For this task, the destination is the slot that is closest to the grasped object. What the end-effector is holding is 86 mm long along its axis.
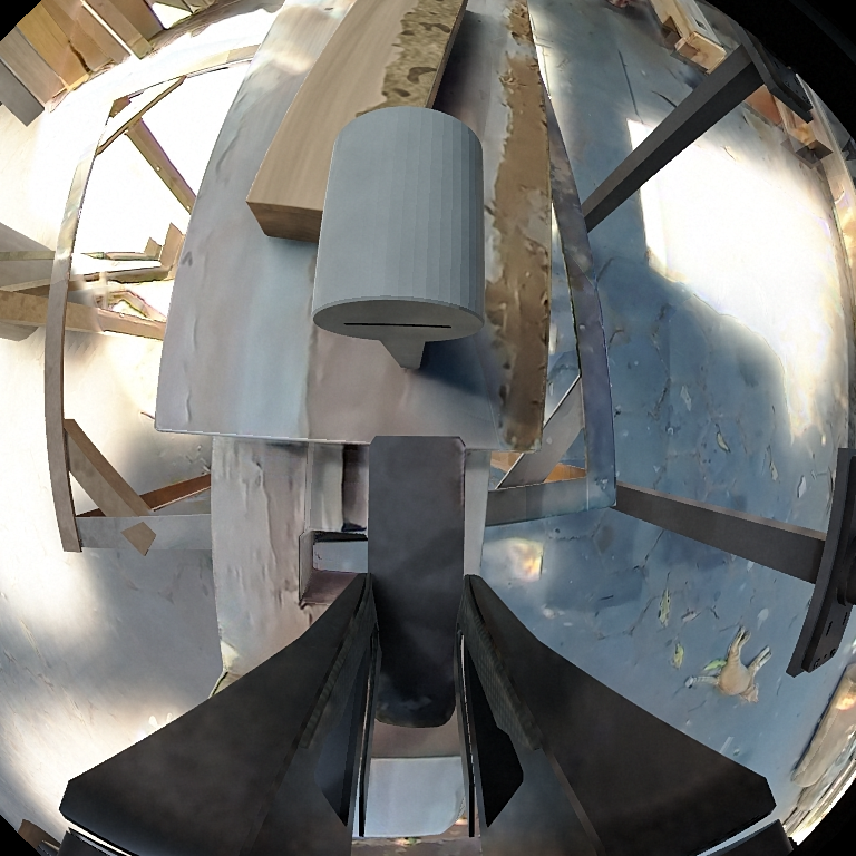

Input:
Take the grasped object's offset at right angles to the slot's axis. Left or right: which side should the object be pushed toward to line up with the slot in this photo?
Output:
left
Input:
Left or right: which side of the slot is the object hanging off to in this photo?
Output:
right
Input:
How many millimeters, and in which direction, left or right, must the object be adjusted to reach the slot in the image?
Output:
6 mm, left
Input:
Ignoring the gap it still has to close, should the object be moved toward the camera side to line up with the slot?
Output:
Yes
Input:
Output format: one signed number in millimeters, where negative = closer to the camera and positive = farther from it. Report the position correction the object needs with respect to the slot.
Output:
-5
